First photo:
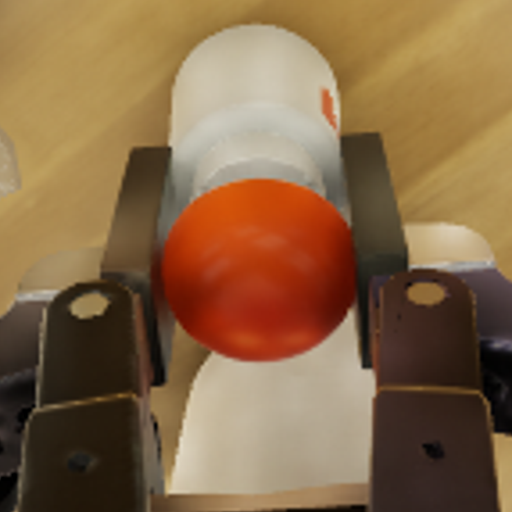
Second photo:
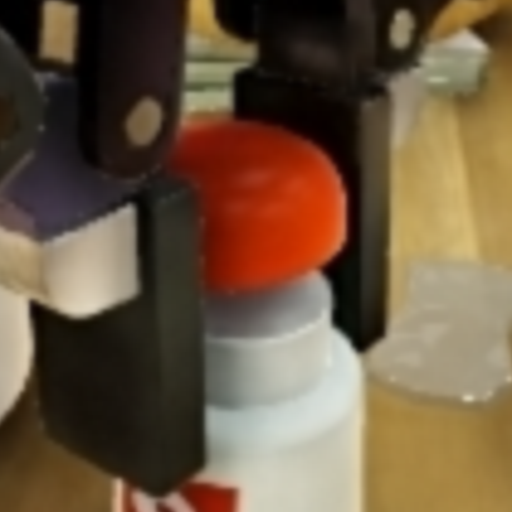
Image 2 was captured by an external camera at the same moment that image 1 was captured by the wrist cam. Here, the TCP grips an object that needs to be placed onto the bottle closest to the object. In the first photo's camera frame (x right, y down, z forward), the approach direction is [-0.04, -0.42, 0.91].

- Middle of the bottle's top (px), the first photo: x=258, y=220
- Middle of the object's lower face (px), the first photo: x=260, y=260
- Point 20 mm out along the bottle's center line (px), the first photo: x=261, y=290
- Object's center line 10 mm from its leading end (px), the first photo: x=260, y=299
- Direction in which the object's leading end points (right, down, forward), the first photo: [-0.02, -0.46, 0.89]
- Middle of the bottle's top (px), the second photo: x=242, y=288
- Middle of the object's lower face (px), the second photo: x=223, y=232
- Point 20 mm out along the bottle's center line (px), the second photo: x=245, y=142
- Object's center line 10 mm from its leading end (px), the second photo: x=222, y=157
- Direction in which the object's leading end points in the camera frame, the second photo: [-0.01, 0.92, 0.38]
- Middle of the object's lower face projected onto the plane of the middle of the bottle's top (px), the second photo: x=223, y=278
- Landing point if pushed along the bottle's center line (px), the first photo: x=260, y=238

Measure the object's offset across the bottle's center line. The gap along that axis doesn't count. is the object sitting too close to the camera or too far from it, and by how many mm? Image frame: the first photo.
too far from the camera, 3.3 mm

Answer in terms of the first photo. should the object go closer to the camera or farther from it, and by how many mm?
closer to the camera, 3.3 mm

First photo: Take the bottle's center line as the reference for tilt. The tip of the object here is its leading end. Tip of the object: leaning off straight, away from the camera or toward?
Toward

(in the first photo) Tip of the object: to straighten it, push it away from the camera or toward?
Away

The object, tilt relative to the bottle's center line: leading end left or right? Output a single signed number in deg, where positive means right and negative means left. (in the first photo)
1
